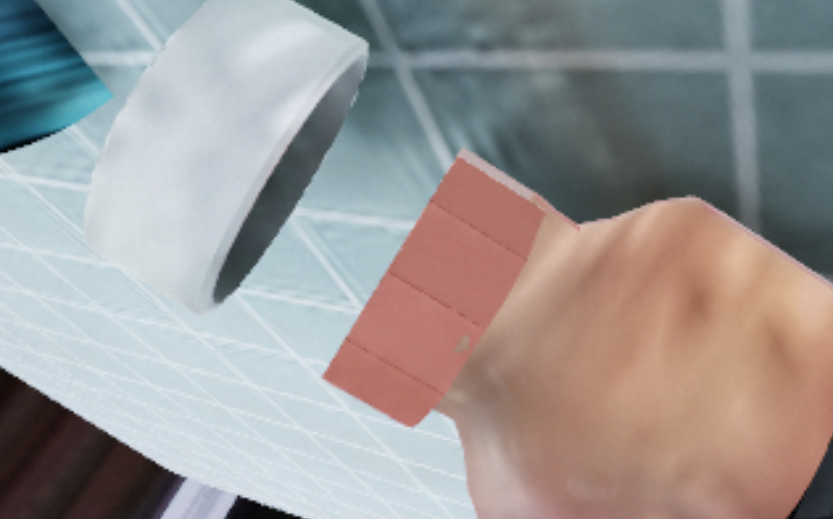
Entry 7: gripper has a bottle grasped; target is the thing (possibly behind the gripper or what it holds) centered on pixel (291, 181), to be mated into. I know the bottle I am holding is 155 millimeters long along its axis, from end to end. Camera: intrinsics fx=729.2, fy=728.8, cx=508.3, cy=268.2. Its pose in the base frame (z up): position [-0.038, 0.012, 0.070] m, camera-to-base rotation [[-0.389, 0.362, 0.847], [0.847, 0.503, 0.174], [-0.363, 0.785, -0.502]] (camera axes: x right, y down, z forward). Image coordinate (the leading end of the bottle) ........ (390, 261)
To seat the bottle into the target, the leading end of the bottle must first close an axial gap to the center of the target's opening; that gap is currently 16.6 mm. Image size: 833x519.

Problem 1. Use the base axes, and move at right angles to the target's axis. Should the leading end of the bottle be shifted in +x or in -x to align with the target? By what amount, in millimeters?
1.3 mm +x
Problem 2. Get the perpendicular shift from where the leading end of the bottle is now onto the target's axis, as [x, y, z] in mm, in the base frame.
[1.3, 0.0, -3.6]
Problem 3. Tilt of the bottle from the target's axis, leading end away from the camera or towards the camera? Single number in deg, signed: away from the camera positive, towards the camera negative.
+1.3
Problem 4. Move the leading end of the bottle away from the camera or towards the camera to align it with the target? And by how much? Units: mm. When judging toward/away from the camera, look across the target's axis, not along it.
Unclear from this view: somewhere between 1.0 mm away and 12.0 mm away. I'd look again from closer, or from another side.
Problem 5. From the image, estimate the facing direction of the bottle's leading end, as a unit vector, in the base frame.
[0.02, -1.00, -0.02]
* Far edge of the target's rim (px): (305, 191)
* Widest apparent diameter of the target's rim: 284 px
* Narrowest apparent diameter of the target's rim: 40 px
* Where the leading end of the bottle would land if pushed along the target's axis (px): (279, 197)
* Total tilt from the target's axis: 1.4 degrees
